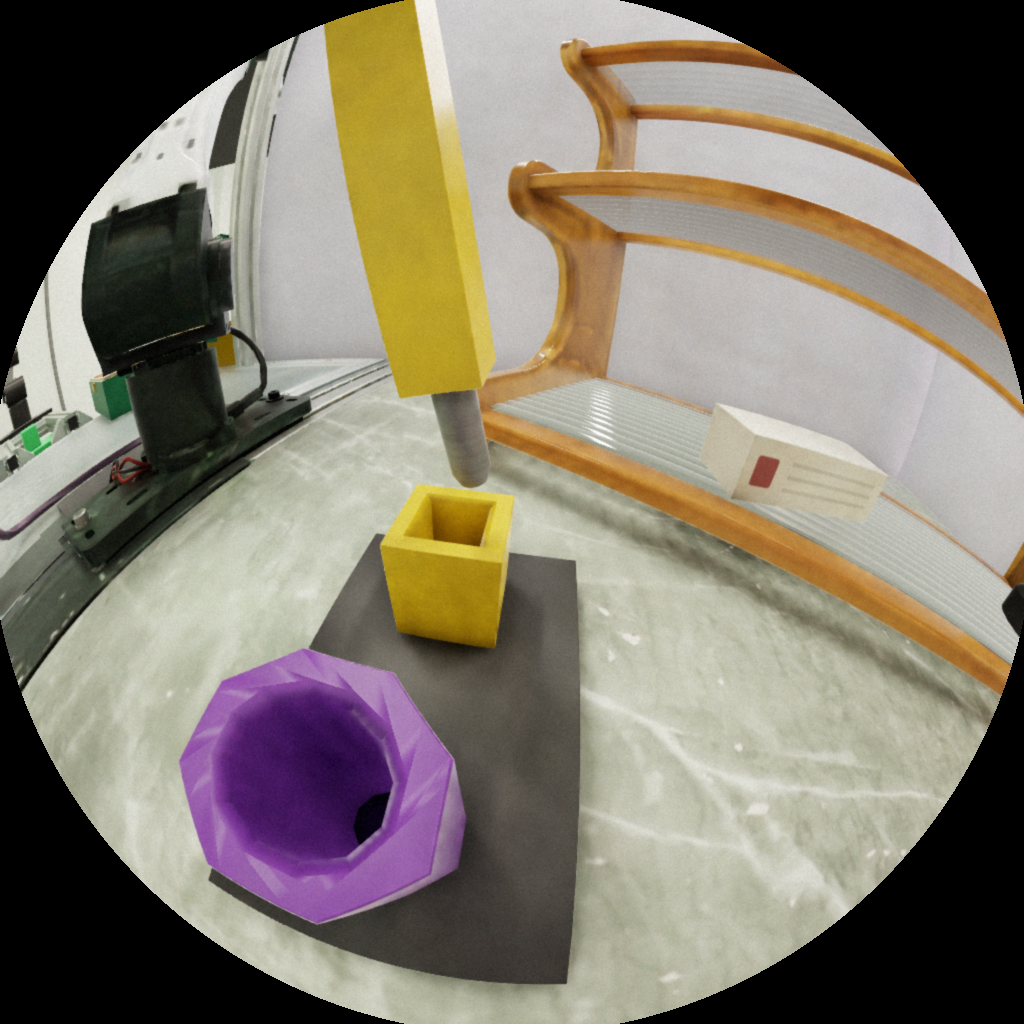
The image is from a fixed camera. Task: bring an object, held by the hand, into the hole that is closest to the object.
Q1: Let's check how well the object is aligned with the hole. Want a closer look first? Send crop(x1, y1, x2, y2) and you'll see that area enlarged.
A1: crop(330, 320, 630, 620)
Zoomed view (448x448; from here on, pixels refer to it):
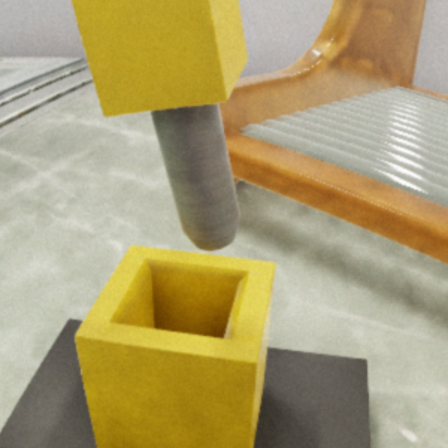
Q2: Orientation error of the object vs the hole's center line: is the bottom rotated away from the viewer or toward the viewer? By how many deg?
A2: 6° away
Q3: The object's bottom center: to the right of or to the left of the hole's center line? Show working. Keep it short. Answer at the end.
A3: Bottom at [215, 239], hole at [183, 294]
Gap along the axis ≈ 11.9 mm
Pushed straight in, it lands at [213, 310]
Its miss has a component of 29.3 px to the right
Scale that way ≈ 6.63 px/mm
Offset = 29.3 / 6.63 = 4.4 mm
Answer: Right
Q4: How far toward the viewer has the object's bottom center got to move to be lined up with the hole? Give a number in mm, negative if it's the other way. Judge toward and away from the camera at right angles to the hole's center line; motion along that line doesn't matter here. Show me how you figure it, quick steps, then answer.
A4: Bottom at [215, 239], hole at [183, 294]
Gap along the axis ≈ 11.9 mm
Pushed straight in, it lands at [213, 310]
Its miss has a component of 14.9 px toward the viewer
Scale that way ≈ 3.92 px/mm
Offset = 14.9 / 3.92 = 3.8 mm
Answer: -3.8
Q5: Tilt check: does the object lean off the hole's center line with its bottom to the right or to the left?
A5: Right
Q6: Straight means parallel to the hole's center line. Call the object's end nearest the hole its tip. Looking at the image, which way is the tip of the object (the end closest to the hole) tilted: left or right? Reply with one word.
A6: right
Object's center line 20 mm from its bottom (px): [183, 102]
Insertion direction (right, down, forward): [-0.08, 0.82, 0.56]
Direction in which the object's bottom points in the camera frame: [0.13, 0.75, 0.65]
